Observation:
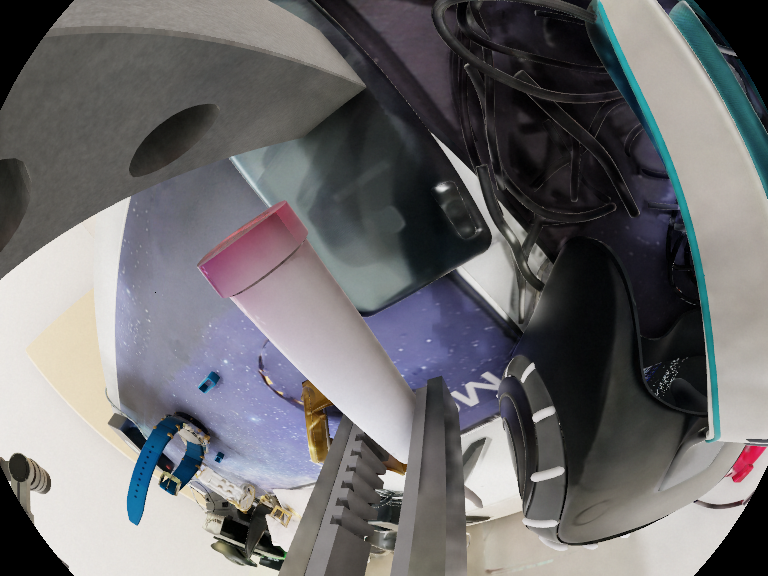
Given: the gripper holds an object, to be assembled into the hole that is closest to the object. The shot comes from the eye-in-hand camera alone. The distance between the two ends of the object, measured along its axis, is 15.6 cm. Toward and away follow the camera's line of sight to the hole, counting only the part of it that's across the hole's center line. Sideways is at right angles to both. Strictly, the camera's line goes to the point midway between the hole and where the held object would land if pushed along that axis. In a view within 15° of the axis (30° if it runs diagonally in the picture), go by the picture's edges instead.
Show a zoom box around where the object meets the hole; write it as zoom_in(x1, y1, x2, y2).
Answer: zoom_in(0, 106, 470, 576)
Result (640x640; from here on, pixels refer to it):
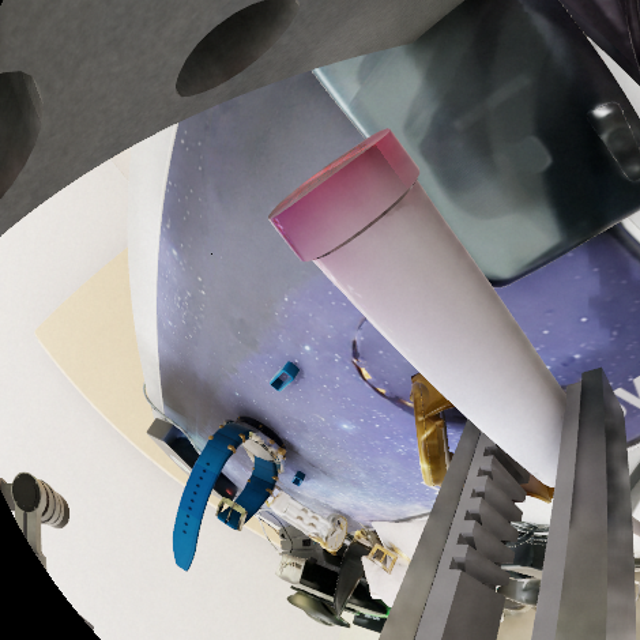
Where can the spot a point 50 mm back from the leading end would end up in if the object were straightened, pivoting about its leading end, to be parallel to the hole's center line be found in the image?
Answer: [567, 425]
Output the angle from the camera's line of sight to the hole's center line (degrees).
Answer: 63°
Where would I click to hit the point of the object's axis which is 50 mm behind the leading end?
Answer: [530, 421]
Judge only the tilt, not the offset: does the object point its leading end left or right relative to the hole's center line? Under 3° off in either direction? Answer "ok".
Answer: Right
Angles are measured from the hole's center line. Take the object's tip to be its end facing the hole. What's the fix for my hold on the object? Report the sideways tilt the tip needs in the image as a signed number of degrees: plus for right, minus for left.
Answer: -4°
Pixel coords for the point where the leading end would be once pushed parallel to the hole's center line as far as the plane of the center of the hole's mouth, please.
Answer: [230, 39]
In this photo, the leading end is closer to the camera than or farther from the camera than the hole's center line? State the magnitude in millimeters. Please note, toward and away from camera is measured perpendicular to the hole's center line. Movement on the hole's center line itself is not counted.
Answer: Closer, 2.7 mm
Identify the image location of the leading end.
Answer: [326, 167]
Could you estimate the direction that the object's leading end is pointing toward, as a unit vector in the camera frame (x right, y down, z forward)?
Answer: [-0.46, -0.76, -0.46]
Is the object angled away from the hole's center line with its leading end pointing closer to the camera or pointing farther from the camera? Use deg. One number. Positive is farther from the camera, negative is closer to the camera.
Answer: -7
